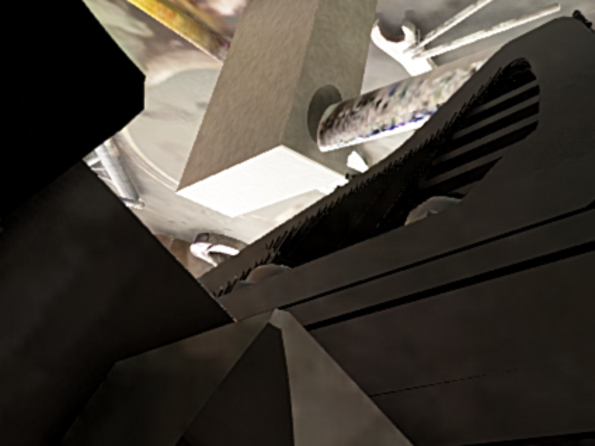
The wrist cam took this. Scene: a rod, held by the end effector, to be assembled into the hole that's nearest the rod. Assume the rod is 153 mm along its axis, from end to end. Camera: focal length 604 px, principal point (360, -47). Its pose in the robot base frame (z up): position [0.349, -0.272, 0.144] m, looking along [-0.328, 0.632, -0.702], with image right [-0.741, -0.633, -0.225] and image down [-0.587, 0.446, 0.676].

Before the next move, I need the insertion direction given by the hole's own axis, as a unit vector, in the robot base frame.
[0.00, 1.00, 0.00]

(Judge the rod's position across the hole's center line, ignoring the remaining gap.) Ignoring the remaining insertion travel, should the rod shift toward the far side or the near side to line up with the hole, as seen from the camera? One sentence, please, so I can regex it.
It should shift toward the far side.

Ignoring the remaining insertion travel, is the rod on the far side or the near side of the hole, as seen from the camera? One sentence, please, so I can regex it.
It is on the near side.

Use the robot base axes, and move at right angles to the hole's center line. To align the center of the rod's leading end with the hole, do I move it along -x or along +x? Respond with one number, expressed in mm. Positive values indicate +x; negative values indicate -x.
1.1

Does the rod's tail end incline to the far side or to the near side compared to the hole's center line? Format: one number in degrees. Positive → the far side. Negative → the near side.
-6

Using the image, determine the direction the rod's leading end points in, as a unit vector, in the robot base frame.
[-0.03, 0.99, -0.12]

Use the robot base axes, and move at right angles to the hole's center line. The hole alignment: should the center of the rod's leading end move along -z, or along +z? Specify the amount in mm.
4.3 mm -z

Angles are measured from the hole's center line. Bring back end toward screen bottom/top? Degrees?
Toward screen top, 3°

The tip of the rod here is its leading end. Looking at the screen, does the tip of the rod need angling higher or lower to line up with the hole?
Lower

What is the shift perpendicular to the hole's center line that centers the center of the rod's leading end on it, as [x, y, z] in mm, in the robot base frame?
[1.1, 0.0, -4.3]
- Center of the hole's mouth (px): (325, 113)
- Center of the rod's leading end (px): (327, 128)
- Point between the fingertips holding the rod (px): (555, 50)
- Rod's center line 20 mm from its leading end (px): (372, 114)
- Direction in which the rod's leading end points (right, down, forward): [-0.58, 0.38, 0.72]
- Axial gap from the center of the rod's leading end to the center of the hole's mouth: 1.4 mm
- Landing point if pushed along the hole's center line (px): (324, 129)
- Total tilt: 7°
